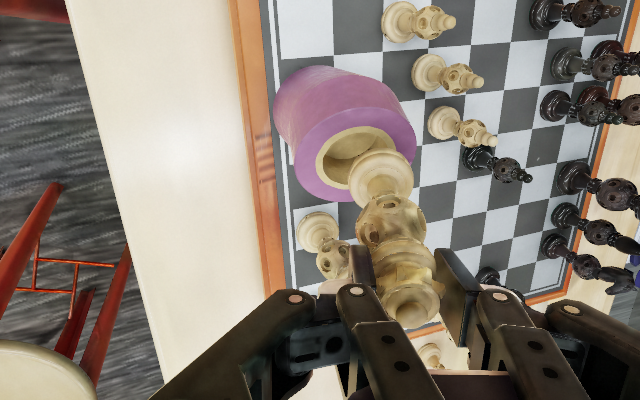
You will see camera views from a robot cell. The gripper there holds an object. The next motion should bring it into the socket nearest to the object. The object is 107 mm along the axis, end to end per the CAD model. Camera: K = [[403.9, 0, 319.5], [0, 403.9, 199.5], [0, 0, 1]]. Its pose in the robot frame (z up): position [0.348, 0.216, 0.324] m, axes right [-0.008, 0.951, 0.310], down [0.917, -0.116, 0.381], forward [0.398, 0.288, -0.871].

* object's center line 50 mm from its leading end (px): (394,225)
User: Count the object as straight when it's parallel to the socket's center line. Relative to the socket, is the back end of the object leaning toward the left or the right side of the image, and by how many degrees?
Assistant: Toward the left side, 2.4 degrees
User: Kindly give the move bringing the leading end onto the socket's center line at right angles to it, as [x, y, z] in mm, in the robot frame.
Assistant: [4.0, -8.1, -2.9]
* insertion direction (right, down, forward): [-0.16, -0.73, 0.66]
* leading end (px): (379,177)
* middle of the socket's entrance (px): (356,160)
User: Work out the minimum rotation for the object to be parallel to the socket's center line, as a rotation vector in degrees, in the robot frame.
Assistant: [-10, 17, 7]
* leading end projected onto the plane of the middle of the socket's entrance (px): (370,154)
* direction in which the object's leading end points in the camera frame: [0.00, -0.49, 0.87]
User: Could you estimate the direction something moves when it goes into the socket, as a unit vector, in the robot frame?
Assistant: [-0.40, 0.12, -0.91]
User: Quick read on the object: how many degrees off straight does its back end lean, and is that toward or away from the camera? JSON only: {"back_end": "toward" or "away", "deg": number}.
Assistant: {"back_end": "toward", "deg": 20.5}
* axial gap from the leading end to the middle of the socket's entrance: 20.5 mm
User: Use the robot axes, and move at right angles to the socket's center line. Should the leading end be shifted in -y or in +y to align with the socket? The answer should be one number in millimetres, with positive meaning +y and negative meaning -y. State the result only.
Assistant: -8.1
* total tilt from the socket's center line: 20.6°
